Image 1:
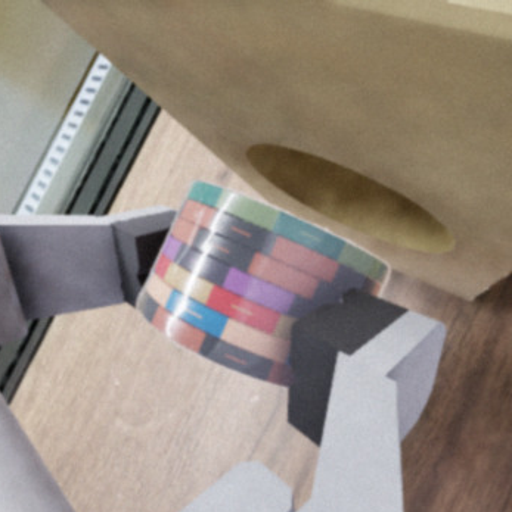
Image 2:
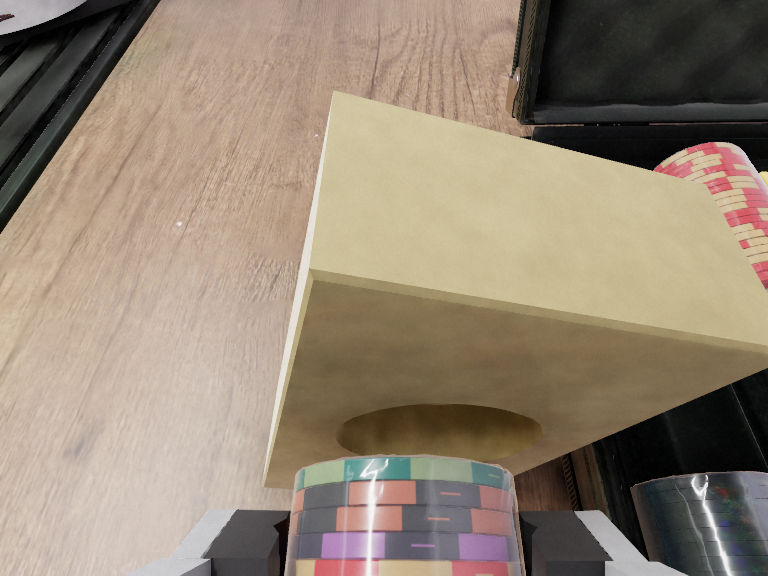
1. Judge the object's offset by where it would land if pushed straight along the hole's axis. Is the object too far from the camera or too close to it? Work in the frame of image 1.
Too far from the camera, by 1.6 mm.
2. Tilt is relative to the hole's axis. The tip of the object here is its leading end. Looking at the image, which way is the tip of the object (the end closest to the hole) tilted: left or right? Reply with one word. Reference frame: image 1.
left
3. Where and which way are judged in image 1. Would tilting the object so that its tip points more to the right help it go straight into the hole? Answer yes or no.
yes
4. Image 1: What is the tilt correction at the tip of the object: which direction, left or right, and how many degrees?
Right, 2°
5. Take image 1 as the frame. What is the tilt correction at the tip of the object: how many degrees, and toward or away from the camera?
2° away from the camera
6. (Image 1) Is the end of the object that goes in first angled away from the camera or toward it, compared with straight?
toward
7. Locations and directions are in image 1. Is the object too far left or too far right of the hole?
left
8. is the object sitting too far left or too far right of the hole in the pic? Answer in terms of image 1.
too far left
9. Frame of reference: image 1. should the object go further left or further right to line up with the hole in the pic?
further right
